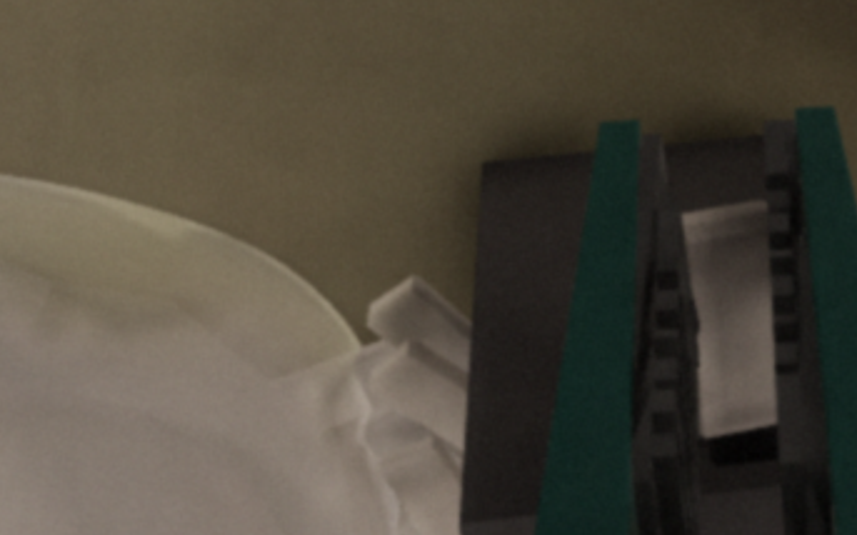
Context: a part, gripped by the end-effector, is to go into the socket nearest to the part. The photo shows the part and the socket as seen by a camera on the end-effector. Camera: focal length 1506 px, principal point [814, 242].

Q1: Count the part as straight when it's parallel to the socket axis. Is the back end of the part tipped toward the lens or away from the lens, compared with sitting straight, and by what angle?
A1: Toward the lens, 5°
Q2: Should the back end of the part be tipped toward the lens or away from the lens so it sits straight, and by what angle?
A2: Away from the lens, 5°
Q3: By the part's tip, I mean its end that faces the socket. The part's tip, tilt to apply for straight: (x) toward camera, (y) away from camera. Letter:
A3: x
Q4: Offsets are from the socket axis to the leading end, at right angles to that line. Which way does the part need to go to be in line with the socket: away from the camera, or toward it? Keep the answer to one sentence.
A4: It needs to go toward the camera.
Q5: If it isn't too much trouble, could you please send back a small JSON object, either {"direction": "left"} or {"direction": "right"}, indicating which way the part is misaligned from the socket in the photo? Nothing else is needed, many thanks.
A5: {"direction": "left"}
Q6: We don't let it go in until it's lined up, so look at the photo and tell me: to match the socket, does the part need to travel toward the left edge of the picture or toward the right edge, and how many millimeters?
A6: Toward the right edge, 1.9 mm
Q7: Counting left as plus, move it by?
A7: -1.9 mm
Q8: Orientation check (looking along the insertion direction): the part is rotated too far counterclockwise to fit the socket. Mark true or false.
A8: True
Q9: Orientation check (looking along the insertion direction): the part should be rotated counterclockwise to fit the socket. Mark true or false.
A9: False
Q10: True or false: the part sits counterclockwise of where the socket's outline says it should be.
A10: True.
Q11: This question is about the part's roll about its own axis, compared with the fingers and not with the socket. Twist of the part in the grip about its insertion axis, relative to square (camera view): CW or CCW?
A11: CCW
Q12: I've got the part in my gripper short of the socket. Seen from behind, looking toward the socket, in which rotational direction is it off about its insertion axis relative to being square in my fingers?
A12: Counter-clockwise
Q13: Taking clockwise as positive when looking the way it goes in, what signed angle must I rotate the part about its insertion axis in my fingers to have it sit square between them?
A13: 11°
